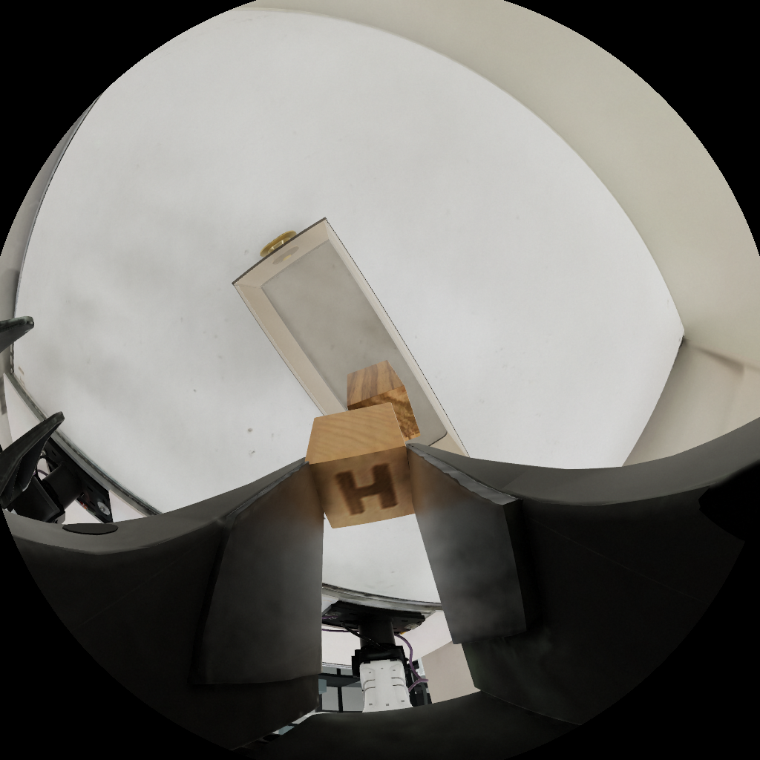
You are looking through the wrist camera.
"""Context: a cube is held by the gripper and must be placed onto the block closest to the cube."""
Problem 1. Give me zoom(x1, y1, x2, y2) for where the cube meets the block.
zoom(300, 310, 550, 560)
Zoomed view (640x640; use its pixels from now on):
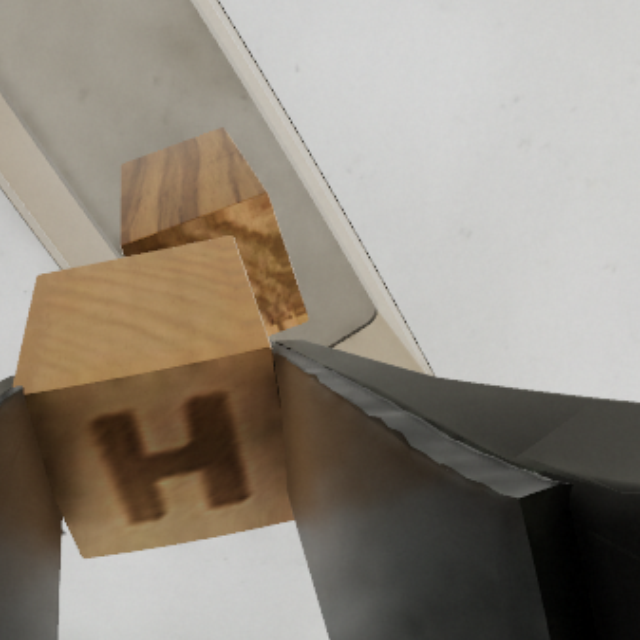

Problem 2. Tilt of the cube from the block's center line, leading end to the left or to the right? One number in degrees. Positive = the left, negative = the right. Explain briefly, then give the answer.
Leading end at (154, 337)
20 mm back along its center line: (161, 419)
If it were straight, that would be at (162, 411)
The difference has a component of 2.6 px to the left
At about 7.69 px/mm, that's 2.6 / 7.69 = 0.3 mm
Its back end leans asin(0.3 / 20) = 1° that way, so its leading end points to the right
Final answer: -1

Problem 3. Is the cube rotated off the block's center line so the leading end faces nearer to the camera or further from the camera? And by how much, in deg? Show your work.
If it were straight, the cube would be seen about 29° from end-on
It's seen about 33° from end-on
Its back end leans 33 - 29 = 4° further from the camera, so its leading end points nearer to the camera
Final answer: nearer, 4 degrees

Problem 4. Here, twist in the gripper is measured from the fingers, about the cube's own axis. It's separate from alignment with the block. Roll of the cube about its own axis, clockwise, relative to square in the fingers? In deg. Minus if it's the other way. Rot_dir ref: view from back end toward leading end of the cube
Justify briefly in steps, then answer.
Across its leading end, its midline runs from (62, 354) to (248, 317)
Square in the fingers, that would run from (60, 347) to (249, 325)
So it's rolled about 6° anticlockwise
Final answer: -6

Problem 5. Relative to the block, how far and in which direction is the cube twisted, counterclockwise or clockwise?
It's twisted 8° clockwise.

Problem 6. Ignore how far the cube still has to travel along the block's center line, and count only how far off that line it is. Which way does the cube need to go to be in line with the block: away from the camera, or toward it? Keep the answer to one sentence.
It needs to go away from the camera.

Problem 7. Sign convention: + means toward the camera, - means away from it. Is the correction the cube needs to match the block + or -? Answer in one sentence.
The correction is -.

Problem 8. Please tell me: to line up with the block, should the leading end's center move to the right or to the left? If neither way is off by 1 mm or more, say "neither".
right

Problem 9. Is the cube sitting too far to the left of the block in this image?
Yes
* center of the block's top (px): (218, 286)
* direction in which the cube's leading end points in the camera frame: [-0.11, -0.34, 0.93]
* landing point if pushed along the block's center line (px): (148, 271)
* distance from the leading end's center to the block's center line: 13.9 mm
